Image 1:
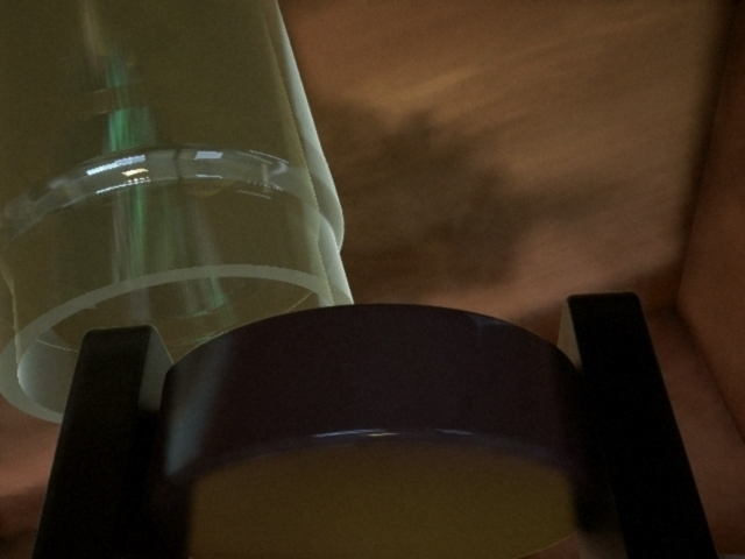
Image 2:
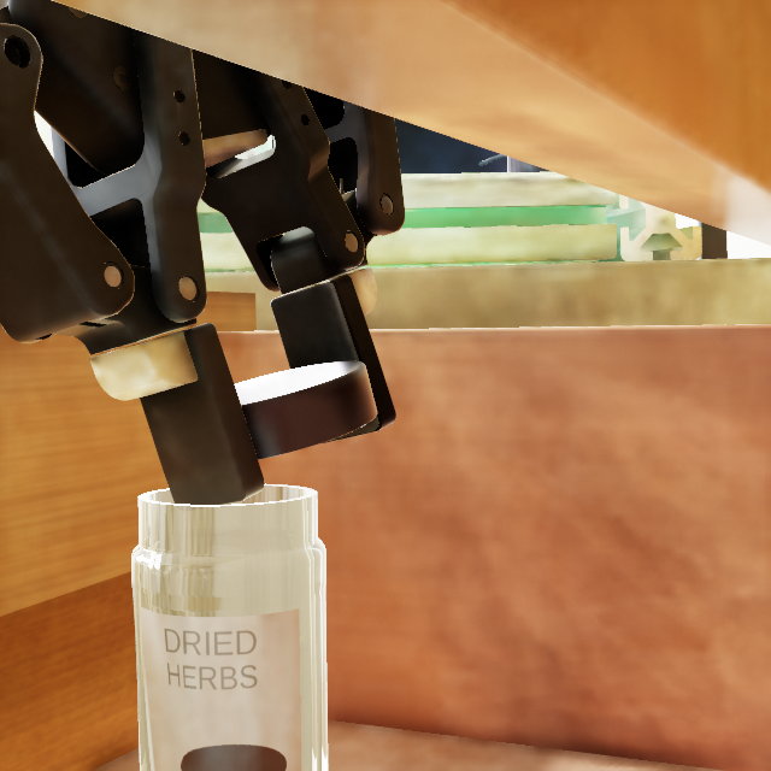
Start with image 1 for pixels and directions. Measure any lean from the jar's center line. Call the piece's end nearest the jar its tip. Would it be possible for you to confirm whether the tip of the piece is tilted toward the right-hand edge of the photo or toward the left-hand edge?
It is tilted toward the right-hand edge.
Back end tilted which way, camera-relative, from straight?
Toward the camera.
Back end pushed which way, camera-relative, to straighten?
Away from the camera.
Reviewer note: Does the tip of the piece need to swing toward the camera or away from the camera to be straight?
The tip needs to swing 5° toward the camera.
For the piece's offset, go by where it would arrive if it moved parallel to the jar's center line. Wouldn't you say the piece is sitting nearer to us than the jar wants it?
Yes
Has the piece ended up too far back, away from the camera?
No
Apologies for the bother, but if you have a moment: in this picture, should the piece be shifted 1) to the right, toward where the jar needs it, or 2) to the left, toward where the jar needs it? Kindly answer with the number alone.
2
